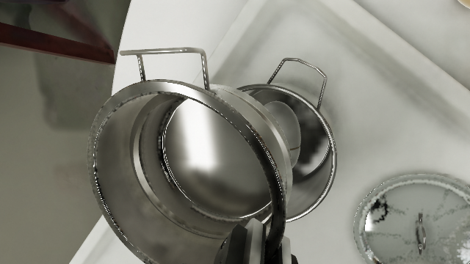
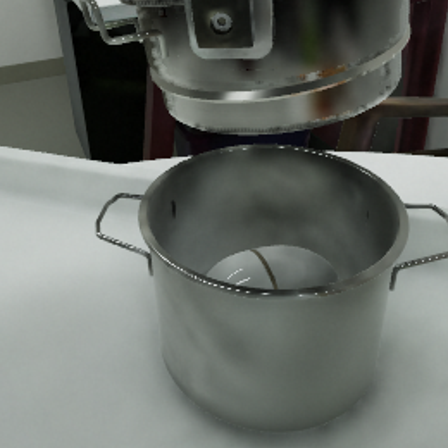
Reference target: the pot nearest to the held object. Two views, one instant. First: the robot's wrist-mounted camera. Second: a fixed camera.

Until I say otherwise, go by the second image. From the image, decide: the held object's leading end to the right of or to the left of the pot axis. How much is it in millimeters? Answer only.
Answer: Right, 2.6 mm
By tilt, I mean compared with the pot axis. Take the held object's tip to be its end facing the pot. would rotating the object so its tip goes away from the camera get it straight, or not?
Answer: yes
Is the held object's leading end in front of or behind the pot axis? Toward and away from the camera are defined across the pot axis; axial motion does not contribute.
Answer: Behind
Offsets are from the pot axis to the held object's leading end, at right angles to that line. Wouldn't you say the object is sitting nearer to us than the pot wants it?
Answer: No
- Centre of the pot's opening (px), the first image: [261, 157]
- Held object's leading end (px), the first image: [220, 156]
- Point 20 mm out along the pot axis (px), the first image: [253, 166]
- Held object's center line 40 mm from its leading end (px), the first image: [182, 189]
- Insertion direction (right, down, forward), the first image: [0.31, -0.21, 0.93]
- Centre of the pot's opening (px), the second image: [268, 202]
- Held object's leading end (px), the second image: [277, 90]
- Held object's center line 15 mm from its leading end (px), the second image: [273, 50]
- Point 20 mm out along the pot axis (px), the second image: [269, 155]
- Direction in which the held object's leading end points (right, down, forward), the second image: [0.19, 0.90, 0.40]
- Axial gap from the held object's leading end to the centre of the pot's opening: 37.5 mm
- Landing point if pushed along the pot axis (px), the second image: [275, 178]
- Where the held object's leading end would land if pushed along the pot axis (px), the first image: [239, 140]
